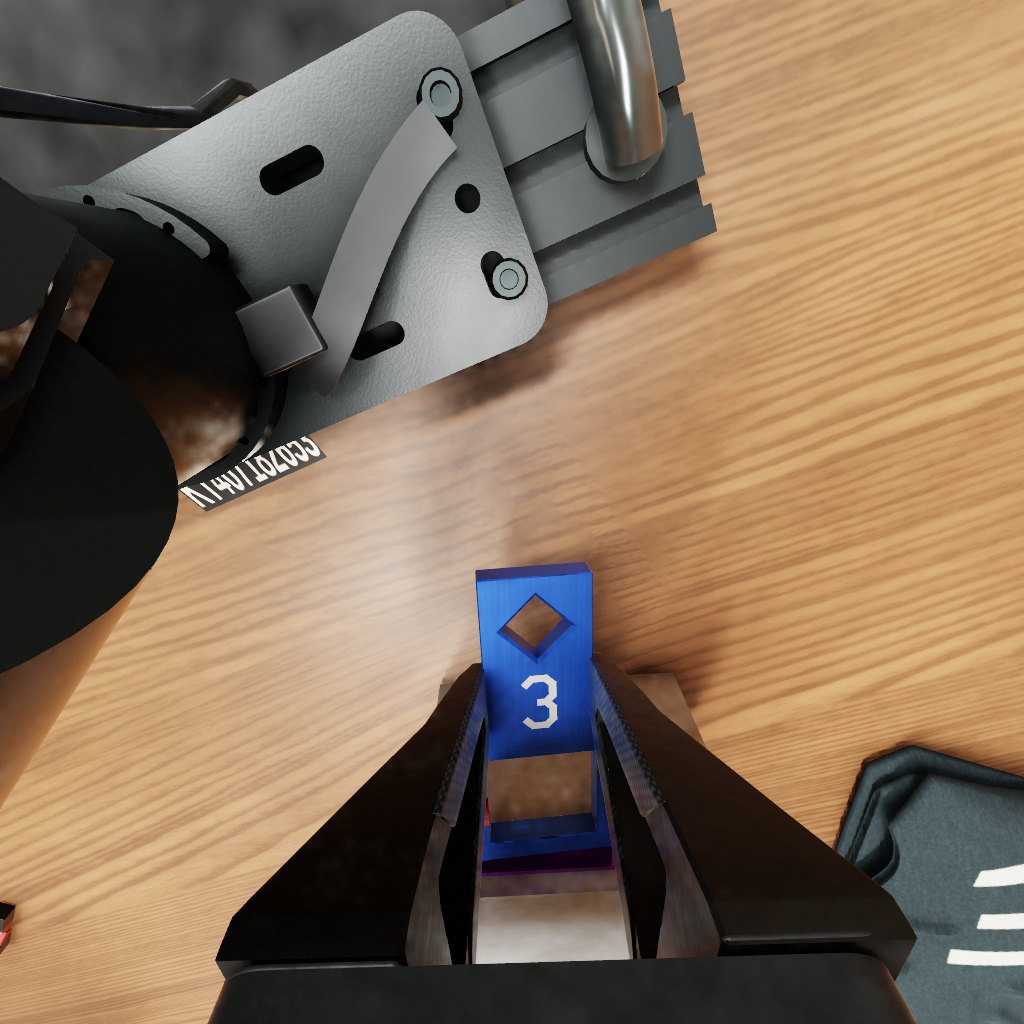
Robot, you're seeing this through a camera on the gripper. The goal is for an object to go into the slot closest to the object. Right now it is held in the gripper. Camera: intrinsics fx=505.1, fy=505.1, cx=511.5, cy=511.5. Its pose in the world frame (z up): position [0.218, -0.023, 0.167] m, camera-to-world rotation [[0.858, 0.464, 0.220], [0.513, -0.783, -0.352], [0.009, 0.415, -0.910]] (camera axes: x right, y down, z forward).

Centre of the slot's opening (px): (542, 855)
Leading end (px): (543, 843)
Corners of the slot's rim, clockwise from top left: (470, 845), (612, 838), (618, 866), (469, 873)
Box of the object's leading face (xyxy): [471, 824, 617, 862]
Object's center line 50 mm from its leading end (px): (537, 697)
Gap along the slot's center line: 4.9 mm
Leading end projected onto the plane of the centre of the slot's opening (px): (543, 853)
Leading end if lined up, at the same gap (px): (542, 844)

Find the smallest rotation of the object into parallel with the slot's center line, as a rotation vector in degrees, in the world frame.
[7, 4, 0]

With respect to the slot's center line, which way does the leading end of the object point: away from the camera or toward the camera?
Toward

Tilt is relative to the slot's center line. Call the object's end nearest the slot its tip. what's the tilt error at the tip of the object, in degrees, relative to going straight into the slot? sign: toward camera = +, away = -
+8°

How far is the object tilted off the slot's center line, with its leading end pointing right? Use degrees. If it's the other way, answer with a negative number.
1

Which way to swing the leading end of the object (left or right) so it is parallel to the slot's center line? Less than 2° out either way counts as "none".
none

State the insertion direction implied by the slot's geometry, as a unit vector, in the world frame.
[0.55, -0.84, 0.00]

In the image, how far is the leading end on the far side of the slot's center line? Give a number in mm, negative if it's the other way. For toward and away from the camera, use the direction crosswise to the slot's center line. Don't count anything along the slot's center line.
0.5

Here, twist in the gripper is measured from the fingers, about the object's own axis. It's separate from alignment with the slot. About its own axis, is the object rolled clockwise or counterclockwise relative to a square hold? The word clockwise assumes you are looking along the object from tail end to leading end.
Counterclockwise

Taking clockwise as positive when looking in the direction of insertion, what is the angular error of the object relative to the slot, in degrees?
-4°

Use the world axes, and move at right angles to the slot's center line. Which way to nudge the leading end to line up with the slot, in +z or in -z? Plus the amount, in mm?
+z, 0.5 mm
